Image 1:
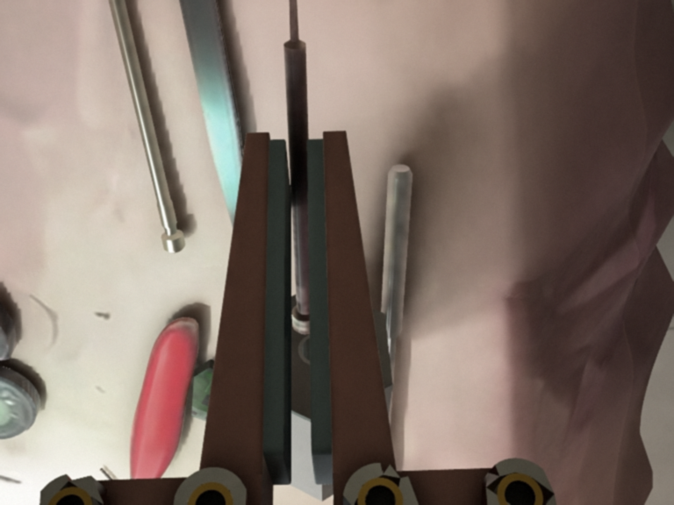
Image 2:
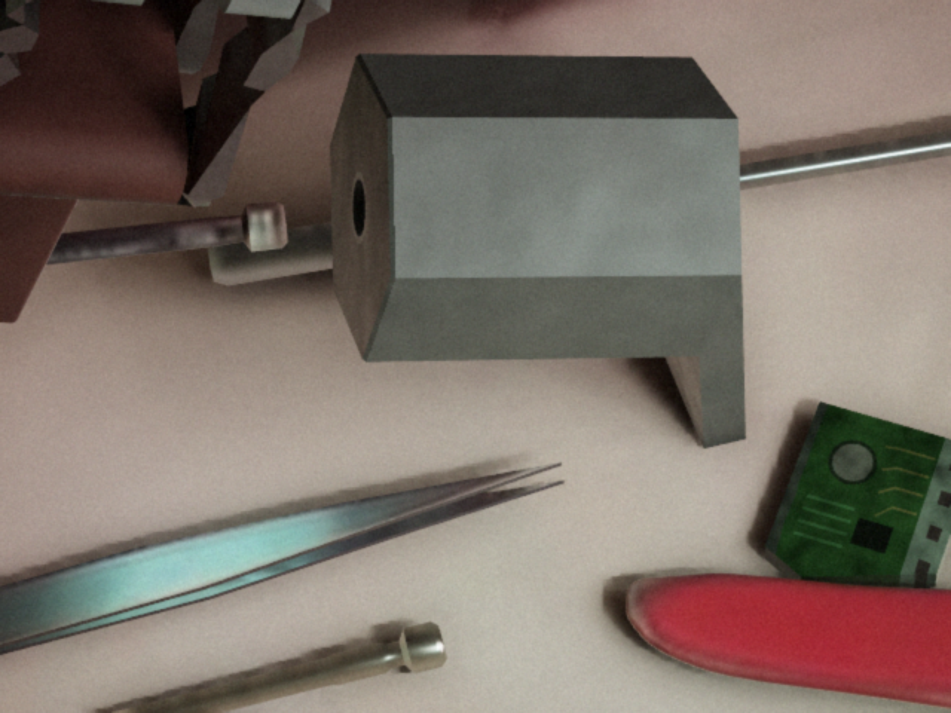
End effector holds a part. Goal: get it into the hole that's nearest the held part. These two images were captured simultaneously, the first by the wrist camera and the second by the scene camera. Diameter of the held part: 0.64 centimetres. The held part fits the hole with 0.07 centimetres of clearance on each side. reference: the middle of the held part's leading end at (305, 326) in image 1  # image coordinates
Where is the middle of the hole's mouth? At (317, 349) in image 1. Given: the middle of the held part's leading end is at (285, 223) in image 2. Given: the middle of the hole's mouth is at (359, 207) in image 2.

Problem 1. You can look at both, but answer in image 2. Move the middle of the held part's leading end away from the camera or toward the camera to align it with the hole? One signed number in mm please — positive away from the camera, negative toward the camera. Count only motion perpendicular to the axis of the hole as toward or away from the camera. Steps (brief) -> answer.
Image 2: leading end at (285, 223), hole at (359, 207)
Image 1: leading end at (305, 326), hole at (317, 349)
Let g be the gap along the axis, d the offset away from image 2's camera, and s the offset downward in image 2
s ≈ 2.1 mm
In image 2 it looks 9.9 mm out along the axis: 0.98 g + 0.22 d = 9.9
In image 1 it looks 5.5 mm out along the axis: 0.53 g + 0.71 d + 0.47 s = 5.5
Solving: g = 10.4 mm, d = -1.4 mm
=> 1.4
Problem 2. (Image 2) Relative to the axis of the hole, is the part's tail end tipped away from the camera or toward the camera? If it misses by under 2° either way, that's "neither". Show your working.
If it were straight, the part would be seen about 79° from end-on
It's seen about 88° from end-on
Its tail end leans 88 - 79 = 9° away from the camera, so its leading end points toward the camera
=> away
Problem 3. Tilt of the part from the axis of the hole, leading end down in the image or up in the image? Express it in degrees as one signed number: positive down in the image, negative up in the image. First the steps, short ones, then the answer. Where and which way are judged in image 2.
Leading end at (285, 223)
30 mm back along its center line: (61, 248)
If it were straight, that would be at (61, 224)
The difference has a component of 23.7 px down in the image
At about 7.55 px/mm, that's 23.7 / 7.55 = 3.1 mm
Its tail end leans asin(3.1 / 30) = 6° that way, so its leading end points up in the image
=> -6
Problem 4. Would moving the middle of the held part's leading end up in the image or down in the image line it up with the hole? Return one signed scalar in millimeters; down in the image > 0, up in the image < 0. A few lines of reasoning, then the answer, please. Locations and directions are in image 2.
Leading end at (285, 223), hole at (359, 207)
Gap along the axis ≈ 10.5 mm
Pushed straight in, it lands at (361, 223)
Its miss has a component of 15.8 px down in the image
Scale that way ≈ 7.39 px/mm
Offset = 15.8 / 7.39 = 2.1 mm
=> -2.1
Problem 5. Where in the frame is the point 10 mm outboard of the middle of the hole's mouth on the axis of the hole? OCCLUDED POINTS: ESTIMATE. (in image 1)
(316, 327)
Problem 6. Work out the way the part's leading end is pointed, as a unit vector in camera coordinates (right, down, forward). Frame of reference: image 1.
[0.00, 0.77, 0.63]
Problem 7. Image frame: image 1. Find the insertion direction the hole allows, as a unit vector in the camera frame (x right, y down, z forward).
[-0.01, 0.64, 0.77]
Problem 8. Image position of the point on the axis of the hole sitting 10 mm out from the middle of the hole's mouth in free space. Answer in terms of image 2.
(286, 207)
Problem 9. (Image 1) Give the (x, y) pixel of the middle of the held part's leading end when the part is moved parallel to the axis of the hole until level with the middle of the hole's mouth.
(306, 349)
